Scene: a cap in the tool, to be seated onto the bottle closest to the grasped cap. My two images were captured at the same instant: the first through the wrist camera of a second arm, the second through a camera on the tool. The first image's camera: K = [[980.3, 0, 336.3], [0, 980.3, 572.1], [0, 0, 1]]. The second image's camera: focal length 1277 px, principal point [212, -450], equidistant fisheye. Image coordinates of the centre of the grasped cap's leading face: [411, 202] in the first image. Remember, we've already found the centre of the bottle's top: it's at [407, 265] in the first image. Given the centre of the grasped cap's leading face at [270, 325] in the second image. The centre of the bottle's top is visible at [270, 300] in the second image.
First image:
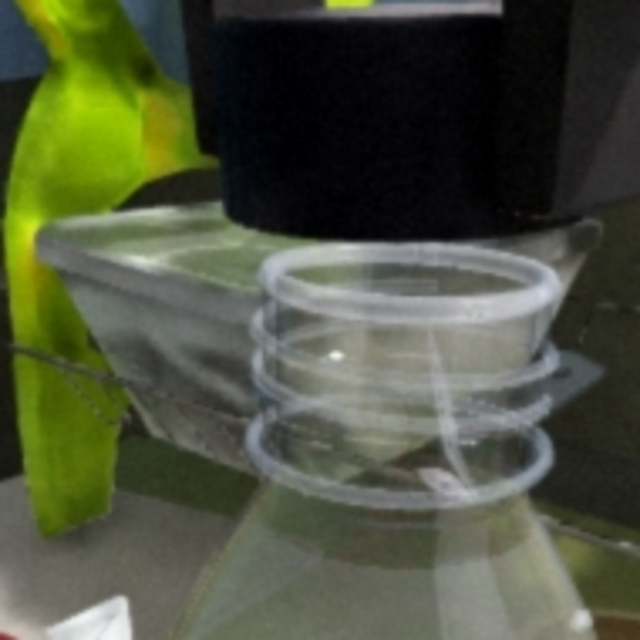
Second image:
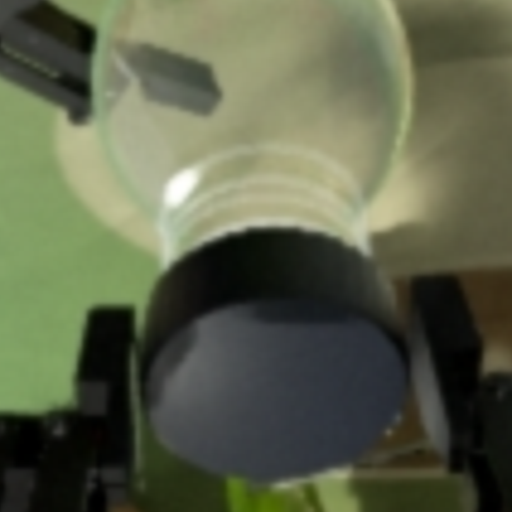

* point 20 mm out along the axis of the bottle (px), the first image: [419, 61]
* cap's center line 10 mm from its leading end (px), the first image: [412, 99]
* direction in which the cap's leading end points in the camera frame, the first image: [0.03, 0.86, 0.51]
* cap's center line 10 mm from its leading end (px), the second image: [274, 364]
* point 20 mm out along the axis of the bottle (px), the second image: [278, 383]
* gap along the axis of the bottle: 7 mm
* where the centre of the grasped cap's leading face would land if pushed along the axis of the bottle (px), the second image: [268, 299]
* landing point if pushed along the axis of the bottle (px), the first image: [408, 266]
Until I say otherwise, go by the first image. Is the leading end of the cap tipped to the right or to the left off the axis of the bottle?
right
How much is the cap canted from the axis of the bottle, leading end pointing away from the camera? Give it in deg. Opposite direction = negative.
3
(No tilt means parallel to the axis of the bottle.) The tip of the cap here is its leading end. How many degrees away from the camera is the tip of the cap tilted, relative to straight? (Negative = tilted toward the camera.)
3°
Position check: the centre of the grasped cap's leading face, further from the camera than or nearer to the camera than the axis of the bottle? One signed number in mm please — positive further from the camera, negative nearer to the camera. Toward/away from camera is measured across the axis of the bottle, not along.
0
